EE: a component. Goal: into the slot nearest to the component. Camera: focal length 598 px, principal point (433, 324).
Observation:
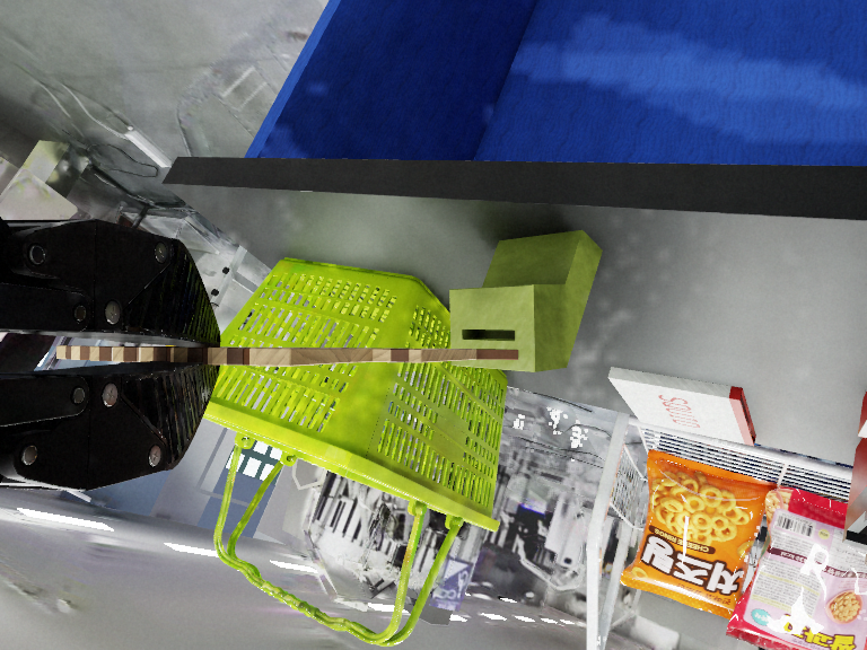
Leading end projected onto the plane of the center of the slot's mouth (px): (485, 349)
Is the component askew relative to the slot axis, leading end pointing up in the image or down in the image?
Down
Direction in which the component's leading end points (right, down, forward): [0.55, 0.04, 0.84]
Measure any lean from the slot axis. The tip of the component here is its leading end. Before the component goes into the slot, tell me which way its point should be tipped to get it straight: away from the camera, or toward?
Toward
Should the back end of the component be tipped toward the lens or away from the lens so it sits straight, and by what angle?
Away from the lens, 16°
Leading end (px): (452, 352)
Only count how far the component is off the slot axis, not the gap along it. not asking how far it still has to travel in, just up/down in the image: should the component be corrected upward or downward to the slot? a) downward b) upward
b
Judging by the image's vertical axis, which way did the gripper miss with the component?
Down
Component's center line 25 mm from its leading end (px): (429, 352)
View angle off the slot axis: 44°
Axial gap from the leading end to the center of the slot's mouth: 28 mm
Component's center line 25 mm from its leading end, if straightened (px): (420, 355)
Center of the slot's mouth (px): (487, 335)
